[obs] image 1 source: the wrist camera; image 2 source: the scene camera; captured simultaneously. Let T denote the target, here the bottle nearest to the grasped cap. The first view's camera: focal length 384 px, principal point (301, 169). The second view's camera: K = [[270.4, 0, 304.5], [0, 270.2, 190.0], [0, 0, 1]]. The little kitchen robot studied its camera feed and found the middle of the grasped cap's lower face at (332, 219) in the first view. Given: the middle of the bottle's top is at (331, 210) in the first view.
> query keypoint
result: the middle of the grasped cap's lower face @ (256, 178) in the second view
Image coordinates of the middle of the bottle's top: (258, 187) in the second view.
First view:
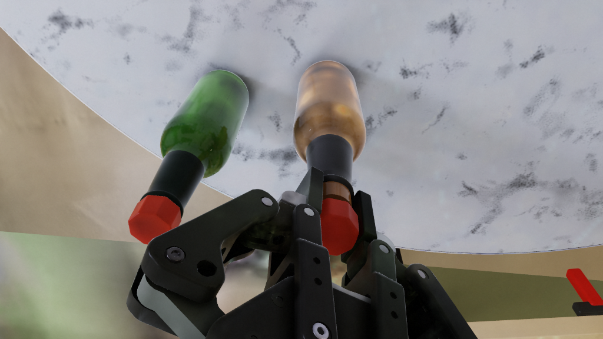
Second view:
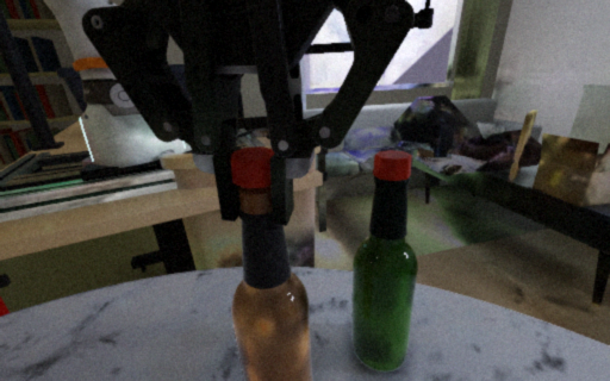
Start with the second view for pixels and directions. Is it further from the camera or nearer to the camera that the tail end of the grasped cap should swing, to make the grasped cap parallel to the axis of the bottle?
further
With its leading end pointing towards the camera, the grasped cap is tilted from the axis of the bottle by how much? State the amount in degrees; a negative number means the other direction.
-6
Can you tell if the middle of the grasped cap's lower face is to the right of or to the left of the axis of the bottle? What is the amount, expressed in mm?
0 mm
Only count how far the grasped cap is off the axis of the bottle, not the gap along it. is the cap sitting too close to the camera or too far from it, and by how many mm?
too far from the camera, 2 mm
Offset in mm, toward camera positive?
-2 mm
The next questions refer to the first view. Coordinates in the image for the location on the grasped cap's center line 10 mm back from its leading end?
(332, 231)
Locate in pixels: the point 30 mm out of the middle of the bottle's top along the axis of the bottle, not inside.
(333, 254)
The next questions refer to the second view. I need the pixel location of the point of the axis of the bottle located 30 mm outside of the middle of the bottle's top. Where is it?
(251, 130)
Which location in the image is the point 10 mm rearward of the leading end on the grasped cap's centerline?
(254, 160)
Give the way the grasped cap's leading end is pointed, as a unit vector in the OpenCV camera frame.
[0.00, 0.88, 0.47]
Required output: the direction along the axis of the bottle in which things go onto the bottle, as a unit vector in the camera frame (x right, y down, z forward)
[0.04, 0.92, 0.38]
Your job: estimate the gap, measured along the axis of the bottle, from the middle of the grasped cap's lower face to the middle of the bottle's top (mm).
4
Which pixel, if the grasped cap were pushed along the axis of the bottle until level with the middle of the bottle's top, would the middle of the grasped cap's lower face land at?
(257, 186)
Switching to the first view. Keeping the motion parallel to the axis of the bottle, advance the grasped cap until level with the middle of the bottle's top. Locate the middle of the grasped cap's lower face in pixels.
(332, 213)
